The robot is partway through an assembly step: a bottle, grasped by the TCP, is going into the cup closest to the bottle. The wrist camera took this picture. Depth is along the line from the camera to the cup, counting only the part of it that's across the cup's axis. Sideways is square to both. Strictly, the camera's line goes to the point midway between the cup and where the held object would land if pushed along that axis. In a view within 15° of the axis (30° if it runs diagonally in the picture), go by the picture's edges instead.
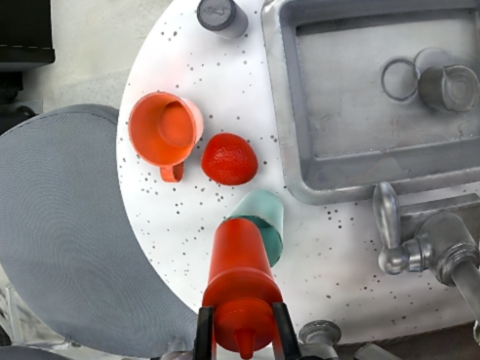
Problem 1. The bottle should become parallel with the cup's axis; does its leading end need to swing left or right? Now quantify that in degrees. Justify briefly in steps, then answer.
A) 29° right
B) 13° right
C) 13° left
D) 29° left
Leading end at (237, 238)
50 mm back along its center line: (240, 281)
If it were straight, that would be at (217, 280)
The difference has a component of 21.8 px right
At about 1.92 px/mm, that's 21.8 / 1.92 = 11.4 mm
Its rear end leans asin(11.4 / 50) = 13° that way, so its leading end points left
Final answer: B
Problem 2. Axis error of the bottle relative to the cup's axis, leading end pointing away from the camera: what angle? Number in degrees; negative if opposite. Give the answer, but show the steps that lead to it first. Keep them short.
Leading end at (237, 238)
50 mm back along its center line: (240, 281)
If it were straight, that would be at (217, 280)
The difference has a component of 6.8 px closer to the camera
At about 1.47 px/mm, that's 6.8 / 1.47 = 4.6 mm
Its rear end leans asin(4.6 / 50) = 5° that way, so its leading end points farther from the camera
Final answer: 5
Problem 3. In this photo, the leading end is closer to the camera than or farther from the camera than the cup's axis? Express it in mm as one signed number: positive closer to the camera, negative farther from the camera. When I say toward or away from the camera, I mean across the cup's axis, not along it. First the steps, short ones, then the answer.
Leading end at (237, 238), cup at (247, 245)
Gap along the axis ≈ 8.7 mm
Pushed straight in, it lands at (240, 232)
Its miss has a component of 9.0 px closer to the camera
Scale that way ≈ 1.25 px/mm
Offset = 9.0 / 1.25 = 7.2 mm
Final answer: 7.2
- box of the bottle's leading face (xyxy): [213, 217, 260, 258]
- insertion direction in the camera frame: [0.20, -0.14, 0.97]
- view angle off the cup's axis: 31°
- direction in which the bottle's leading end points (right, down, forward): [-0.05, -0.14, 0.99]
